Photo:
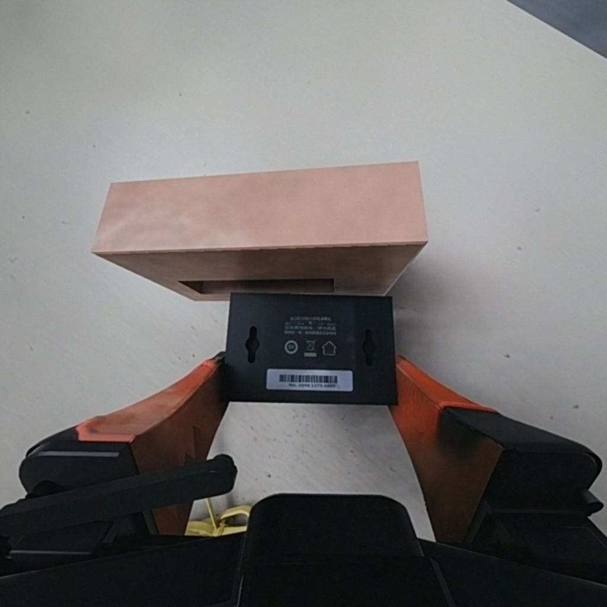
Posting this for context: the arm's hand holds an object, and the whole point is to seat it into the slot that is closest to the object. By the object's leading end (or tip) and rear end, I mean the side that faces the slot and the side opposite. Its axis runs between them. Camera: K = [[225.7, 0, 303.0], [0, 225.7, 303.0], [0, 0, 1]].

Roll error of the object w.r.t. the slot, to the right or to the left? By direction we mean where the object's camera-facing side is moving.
Right

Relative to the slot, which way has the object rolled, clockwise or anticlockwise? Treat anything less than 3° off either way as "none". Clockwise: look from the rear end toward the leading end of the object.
Clockwise

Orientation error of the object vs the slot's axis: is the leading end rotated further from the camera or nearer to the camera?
Nearer

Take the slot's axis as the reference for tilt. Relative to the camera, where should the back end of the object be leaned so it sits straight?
Toward the camera

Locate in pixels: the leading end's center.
(310, 298)

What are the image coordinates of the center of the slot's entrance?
(259, 287)

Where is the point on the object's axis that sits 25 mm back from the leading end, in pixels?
(309, 344)

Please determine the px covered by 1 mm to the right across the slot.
1.8

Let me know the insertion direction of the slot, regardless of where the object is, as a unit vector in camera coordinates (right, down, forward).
[0.02, -0.97, 0.26]

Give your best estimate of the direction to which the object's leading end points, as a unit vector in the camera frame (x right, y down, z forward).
[0.02, -0.98, 0.19]

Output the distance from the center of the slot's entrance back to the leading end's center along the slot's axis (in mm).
5.8 mm

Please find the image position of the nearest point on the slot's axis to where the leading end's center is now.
(259, 297)

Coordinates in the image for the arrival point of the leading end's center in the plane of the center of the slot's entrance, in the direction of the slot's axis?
(310, 289)

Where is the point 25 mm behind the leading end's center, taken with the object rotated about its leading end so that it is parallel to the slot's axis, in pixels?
(309, 344)
